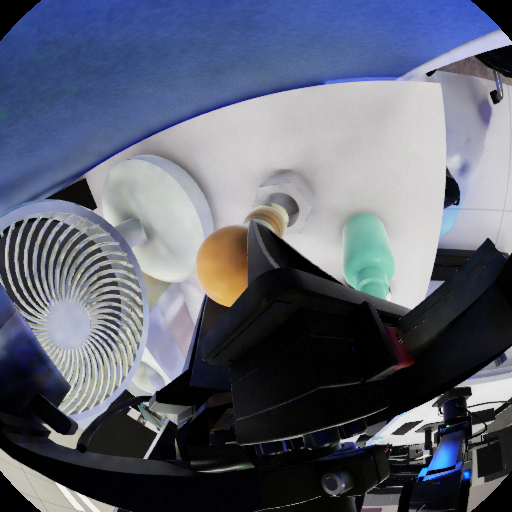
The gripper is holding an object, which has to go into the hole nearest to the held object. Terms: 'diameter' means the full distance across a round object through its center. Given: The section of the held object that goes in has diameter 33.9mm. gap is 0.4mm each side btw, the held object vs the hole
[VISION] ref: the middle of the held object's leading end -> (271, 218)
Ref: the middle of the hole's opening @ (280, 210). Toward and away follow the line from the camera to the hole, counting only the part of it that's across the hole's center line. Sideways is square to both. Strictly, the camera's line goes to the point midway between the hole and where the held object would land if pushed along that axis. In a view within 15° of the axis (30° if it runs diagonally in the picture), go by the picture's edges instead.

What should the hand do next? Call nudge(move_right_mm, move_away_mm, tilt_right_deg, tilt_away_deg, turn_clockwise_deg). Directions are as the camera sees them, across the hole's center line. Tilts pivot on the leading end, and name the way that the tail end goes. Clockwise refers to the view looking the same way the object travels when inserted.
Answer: nudge(3.2, -4.6, 2, 7, 0)
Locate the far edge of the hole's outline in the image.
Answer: (271, 225)
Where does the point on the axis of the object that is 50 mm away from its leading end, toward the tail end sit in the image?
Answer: (253, 242)
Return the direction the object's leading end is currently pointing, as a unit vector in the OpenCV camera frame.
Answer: [0.29, -0.45, 0.85]
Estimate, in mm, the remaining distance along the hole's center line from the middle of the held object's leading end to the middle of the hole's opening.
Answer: 12 mm
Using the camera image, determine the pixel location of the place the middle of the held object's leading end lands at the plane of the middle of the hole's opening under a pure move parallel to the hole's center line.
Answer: (274, 212)
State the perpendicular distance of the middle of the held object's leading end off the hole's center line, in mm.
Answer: 6 mm
